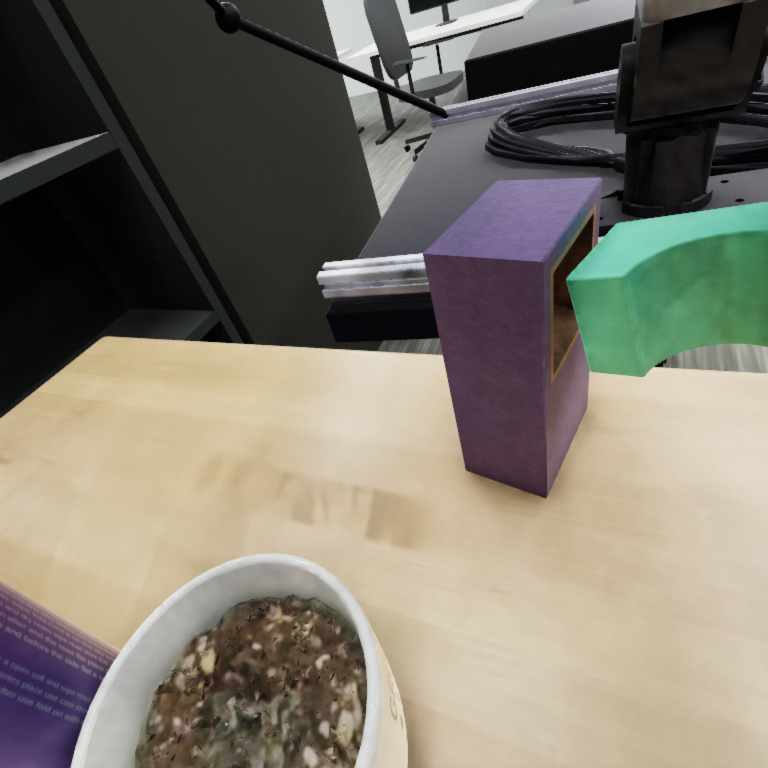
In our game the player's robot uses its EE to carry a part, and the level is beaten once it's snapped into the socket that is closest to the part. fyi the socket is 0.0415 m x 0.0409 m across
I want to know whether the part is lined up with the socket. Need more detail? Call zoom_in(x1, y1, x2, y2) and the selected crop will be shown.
zoom_in(458, 120, 768, 430)
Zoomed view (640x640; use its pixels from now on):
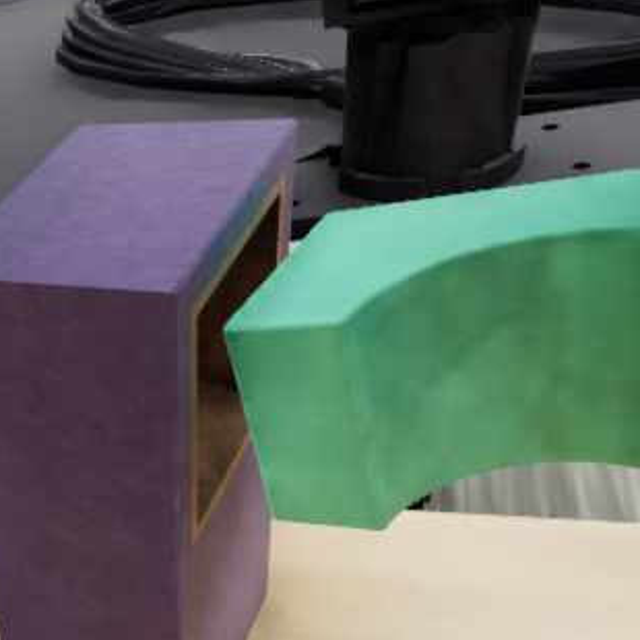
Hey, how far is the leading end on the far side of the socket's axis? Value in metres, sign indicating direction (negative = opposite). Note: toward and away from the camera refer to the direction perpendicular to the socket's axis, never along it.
-0.0004
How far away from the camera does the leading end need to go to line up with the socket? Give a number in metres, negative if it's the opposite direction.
0.0004
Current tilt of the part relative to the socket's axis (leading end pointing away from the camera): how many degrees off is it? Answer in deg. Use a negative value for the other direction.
15
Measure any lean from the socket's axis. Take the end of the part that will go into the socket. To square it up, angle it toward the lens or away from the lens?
Toward the lens
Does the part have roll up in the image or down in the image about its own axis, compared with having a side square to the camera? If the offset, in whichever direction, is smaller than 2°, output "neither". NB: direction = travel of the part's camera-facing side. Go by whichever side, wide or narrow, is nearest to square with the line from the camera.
down
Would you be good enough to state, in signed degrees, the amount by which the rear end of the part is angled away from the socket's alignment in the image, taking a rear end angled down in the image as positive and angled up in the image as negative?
-7°
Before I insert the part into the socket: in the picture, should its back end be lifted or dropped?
Dropped
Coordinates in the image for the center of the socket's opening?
(238, 361)
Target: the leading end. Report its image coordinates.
(298, 367)
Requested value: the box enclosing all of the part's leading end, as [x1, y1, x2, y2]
[218, 211, 362, 521]
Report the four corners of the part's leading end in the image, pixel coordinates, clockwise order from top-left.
(325, 211), (362, 398), (270, 521), (218, 328)
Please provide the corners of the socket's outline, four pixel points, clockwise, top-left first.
(280, 190), (269, 394), (197, 528), (196, 316)
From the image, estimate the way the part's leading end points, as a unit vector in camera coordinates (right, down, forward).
[-0.63, -0.12, 0.77]
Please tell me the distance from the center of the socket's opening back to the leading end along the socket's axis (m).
0.0095 m
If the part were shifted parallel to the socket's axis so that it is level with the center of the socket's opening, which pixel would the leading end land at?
(238, 361)
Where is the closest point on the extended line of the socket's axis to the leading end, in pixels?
(298, 367)
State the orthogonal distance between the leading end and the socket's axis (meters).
0.0004 m
